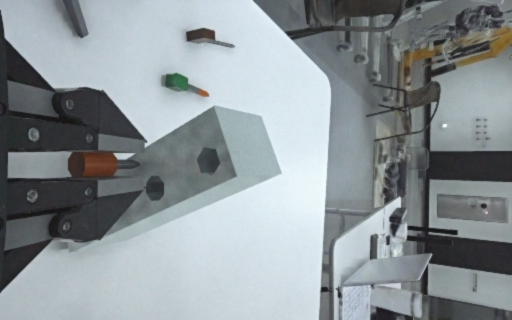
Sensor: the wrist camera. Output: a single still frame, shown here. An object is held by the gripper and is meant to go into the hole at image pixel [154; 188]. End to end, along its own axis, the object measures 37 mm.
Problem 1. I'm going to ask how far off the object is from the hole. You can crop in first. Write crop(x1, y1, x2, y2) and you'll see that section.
crop(30, 90, 170, 230)
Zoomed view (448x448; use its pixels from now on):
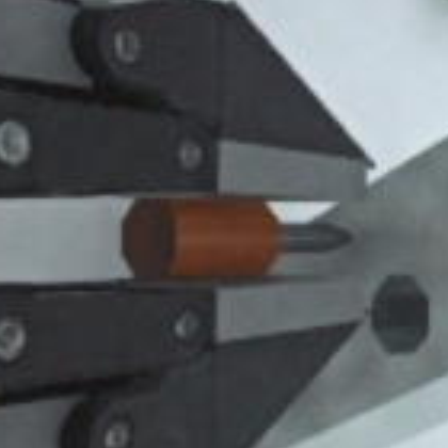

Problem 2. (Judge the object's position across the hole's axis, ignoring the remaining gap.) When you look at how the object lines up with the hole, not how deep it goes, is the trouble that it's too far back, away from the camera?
Yes

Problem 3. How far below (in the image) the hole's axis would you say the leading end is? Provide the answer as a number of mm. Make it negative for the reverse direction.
-13.3

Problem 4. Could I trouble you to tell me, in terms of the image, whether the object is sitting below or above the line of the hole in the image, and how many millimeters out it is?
Above, 13.3 mm

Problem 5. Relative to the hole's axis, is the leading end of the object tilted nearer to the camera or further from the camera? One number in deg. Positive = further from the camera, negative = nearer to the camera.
3

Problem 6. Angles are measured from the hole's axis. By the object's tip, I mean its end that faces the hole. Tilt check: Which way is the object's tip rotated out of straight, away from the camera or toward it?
The tip is rotated 3° away from the camera.
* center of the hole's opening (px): (399,315)
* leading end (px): (348,237)
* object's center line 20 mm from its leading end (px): (249,238)
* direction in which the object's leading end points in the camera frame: [0.46, 0.01, 0.89]
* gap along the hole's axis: 0.6 mm
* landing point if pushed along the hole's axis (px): (351,237)
